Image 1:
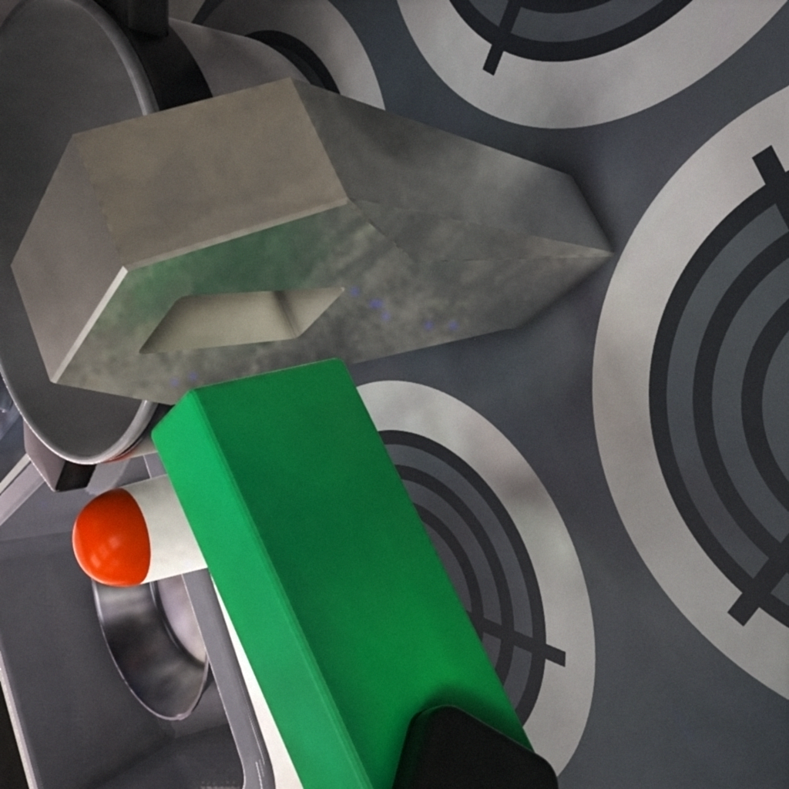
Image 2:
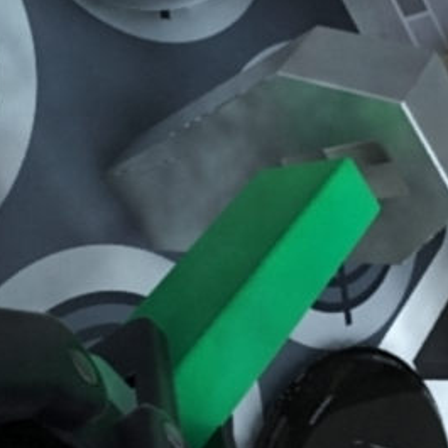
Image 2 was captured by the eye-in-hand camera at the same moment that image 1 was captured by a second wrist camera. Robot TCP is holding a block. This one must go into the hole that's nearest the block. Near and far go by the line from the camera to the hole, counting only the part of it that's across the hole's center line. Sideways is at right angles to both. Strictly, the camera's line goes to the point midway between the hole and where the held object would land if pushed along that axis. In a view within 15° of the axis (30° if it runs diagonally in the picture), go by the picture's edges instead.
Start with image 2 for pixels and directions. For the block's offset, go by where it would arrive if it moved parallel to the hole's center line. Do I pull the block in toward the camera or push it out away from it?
Push it out away from the camera, 3.6 mm.
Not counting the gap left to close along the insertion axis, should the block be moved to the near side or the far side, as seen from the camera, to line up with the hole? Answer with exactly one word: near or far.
far
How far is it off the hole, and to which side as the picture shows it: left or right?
3.0 mm to the left
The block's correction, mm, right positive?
3.0 mm
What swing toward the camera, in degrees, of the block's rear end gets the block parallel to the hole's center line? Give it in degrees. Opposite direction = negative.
3
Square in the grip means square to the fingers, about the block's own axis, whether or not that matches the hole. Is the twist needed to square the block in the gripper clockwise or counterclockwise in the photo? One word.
counterclockwise
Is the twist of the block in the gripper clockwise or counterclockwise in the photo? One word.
clockwise
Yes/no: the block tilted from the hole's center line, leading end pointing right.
yes
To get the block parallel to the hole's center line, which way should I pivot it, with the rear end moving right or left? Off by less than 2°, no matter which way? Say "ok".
right
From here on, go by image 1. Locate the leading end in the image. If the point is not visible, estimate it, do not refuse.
(248, 391)
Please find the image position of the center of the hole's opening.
(245, 319)
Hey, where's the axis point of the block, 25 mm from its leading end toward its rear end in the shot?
(318, 542)
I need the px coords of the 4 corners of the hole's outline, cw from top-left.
(179, 295), (348, 286), (297, 338), (135, 355)
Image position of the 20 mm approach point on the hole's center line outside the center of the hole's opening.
(295, 437)
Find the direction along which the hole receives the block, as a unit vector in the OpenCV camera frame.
[-0.40, -0.88, 0.26]
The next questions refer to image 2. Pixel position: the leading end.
(318, 187)
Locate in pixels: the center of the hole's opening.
(342, 175)
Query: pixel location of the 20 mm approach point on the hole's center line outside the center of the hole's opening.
(303, 234)
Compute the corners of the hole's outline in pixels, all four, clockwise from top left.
(278, 159), (377, 137), (411, 193), (312, 209)
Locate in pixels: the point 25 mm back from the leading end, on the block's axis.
(256, 265)
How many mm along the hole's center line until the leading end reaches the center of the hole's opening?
9.7 mm
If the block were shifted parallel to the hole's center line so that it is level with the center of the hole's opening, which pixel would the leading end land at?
(337, 159)
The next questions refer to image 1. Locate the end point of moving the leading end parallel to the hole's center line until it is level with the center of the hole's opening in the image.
(225, 335)
